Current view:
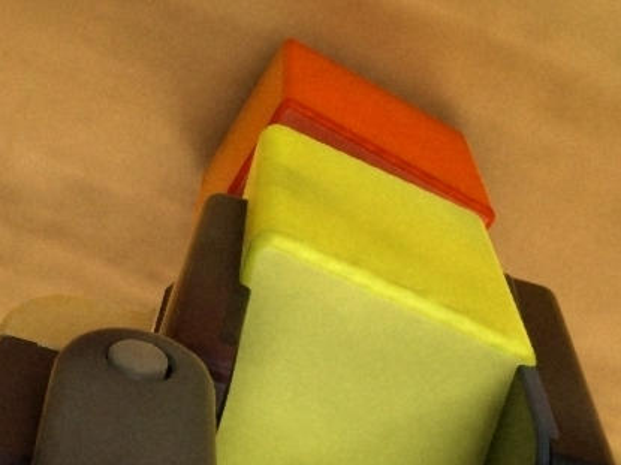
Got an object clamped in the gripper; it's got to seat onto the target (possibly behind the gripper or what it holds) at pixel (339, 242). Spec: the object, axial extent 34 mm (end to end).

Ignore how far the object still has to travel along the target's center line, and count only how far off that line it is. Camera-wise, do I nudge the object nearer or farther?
farther
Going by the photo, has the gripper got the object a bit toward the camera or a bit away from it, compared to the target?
A bit toward the camera, 3.7 mm.
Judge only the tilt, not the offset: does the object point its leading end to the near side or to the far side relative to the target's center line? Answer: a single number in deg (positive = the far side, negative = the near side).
1
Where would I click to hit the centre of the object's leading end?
(342, 276)
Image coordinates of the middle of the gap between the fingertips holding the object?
(352, 320)
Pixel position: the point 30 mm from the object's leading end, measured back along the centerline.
(351, 408)
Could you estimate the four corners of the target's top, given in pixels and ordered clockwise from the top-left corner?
(287, 95), (502, 216), (388, 379), (181, 267)
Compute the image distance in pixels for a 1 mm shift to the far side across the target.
6.9
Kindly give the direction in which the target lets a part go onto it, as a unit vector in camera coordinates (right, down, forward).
[0.06, -0.29, 0.96]
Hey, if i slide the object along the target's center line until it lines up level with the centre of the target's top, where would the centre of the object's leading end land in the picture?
(337, 217)
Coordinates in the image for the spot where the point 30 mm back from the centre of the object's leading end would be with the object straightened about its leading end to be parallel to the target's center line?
(354, 414)
